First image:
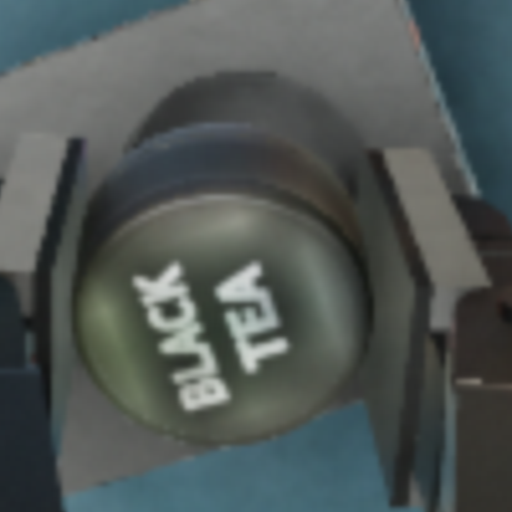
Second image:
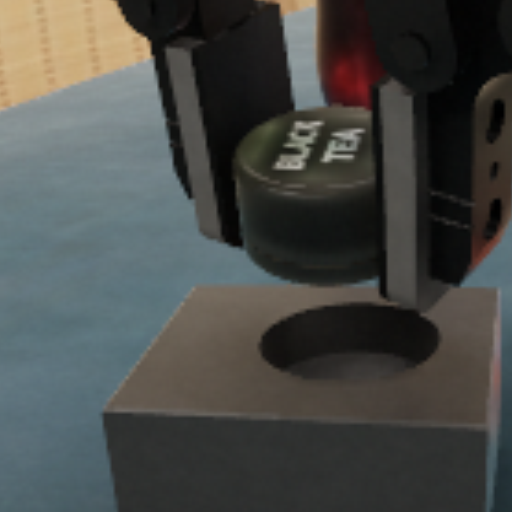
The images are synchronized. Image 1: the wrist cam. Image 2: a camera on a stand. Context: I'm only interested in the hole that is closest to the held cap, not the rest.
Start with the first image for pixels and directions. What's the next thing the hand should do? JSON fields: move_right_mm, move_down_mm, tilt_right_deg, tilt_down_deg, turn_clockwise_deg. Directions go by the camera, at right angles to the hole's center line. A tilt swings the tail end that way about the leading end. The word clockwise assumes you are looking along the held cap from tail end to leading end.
{"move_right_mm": 0.5, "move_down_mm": -1.8, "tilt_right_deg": -7, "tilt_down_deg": -12, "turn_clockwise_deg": 0}
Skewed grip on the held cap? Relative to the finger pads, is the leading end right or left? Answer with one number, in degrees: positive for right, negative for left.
1
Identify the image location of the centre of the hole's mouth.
(245, 203)
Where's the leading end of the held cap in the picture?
(220, 254)
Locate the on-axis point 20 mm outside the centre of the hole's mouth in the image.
(224, 239)
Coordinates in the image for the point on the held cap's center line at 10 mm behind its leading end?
(221, 297)
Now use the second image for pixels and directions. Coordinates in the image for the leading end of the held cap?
(333, 233)
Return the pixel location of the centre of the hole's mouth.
(349, 339)
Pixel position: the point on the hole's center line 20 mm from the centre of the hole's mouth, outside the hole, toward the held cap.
(341, 227)
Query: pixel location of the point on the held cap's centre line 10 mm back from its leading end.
(328, 179)
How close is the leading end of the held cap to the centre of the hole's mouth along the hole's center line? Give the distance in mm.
19.5 mm
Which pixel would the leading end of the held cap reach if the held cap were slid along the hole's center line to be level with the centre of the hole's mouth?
(341, 342)
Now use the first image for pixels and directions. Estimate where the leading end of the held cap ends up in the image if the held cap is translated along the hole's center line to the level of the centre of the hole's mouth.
(241, 218)
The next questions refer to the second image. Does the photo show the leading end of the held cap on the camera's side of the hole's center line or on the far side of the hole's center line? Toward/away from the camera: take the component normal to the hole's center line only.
camera's side
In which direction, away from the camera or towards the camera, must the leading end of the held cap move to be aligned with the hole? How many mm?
1.2 mm away
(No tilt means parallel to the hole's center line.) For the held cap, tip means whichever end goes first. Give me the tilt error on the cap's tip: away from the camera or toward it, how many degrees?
Away from the camera, 14°
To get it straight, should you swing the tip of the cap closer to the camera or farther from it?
closer
